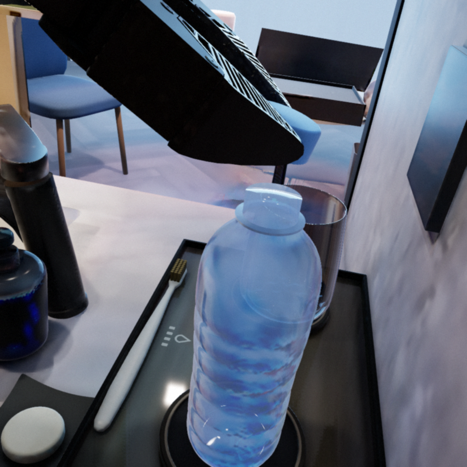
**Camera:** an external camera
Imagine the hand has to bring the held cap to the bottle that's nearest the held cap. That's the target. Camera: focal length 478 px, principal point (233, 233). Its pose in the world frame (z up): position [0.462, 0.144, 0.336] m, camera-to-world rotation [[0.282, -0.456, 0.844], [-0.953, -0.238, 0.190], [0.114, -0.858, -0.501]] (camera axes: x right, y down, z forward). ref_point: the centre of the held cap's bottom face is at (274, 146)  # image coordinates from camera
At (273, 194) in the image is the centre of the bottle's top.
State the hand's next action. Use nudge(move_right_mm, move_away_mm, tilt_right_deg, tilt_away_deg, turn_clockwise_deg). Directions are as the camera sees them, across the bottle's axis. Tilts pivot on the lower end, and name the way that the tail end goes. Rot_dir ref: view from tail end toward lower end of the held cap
nudge(3.3, 2.0, -14, -2, 0)
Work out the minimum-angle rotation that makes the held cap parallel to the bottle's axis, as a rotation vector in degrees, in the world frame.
[-13, -4, 0]
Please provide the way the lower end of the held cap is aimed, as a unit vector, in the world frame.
[-0.06, 0.23, -0.97]
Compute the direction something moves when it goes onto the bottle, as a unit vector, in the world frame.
[0.00, 0.00, -1.00]
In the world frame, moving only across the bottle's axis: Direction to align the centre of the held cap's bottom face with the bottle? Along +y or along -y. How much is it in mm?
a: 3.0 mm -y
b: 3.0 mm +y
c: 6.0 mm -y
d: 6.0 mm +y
a
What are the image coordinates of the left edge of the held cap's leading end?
(240, 132)
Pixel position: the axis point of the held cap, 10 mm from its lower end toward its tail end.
(283, 124)
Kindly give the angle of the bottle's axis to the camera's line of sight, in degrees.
65
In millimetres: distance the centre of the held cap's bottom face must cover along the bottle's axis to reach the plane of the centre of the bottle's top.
22.6 mm
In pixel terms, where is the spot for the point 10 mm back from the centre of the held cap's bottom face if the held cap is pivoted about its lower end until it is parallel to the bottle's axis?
(278, 122)
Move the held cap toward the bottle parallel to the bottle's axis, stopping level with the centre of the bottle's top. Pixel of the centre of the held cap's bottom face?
(266, 195)
